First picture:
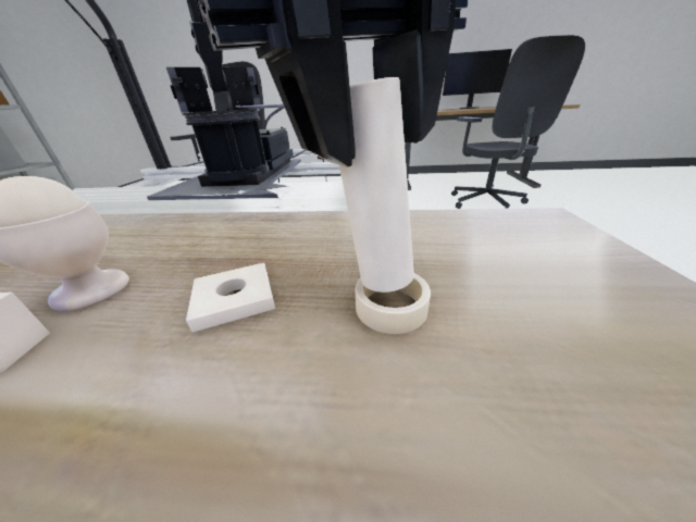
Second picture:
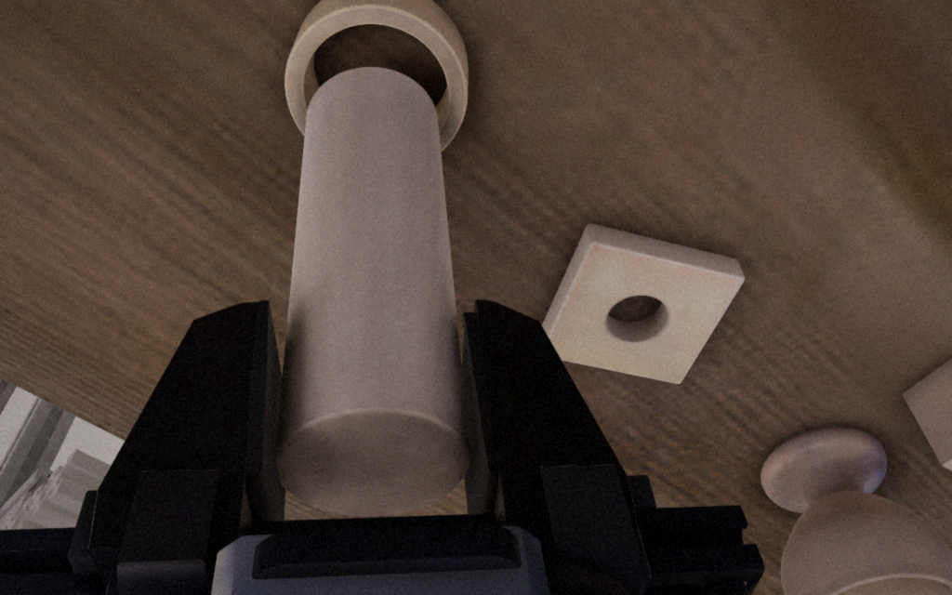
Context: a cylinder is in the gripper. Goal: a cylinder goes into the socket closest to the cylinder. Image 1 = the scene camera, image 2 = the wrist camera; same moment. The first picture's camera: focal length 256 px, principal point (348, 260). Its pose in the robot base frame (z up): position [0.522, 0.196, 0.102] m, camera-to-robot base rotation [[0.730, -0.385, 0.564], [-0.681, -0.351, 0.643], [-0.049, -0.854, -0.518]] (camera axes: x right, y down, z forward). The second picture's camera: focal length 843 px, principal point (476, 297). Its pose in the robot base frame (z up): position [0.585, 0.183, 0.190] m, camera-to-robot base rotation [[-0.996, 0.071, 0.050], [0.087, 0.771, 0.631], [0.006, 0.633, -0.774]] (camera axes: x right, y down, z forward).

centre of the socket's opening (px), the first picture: (392, 286)
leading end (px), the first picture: (387, 276)
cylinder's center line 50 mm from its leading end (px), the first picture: (375, 187)
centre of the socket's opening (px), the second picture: (376, 96)
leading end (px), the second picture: (372, 124)
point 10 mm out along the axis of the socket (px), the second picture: (372, 117)
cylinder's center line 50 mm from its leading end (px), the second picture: (374, 281)
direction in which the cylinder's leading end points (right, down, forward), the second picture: [-0.09, -0.71, 0.69]
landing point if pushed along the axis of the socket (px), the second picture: (374, 115)
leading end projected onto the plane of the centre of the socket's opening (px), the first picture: (386, 282)
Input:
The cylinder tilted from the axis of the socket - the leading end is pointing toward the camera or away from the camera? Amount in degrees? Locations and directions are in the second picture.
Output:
toward, 5°
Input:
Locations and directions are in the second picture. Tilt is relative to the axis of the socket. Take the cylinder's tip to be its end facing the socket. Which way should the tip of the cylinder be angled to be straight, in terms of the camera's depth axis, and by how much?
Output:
Away from the camera, 5°
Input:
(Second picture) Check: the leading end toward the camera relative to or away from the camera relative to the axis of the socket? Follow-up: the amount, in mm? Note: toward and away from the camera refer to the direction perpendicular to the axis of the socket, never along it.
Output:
away, 4.8 mm
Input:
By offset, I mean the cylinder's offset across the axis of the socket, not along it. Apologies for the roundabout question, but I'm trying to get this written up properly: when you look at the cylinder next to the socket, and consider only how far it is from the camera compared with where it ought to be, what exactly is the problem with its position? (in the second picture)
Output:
It's too far from the camera
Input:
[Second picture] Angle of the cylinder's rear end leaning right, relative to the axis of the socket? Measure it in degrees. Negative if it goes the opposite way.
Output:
+6
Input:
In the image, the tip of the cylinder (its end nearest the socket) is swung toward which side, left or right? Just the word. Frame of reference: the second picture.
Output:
left
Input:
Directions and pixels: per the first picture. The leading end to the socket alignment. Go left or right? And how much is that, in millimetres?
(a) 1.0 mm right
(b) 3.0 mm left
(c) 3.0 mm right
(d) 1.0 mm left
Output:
c
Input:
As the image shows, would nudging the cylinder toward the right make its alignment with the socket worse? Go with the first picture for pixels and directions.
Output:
No
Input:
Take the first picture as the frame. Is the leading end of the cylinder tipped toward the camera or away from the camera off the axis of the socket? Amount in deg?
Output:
toward, 1°
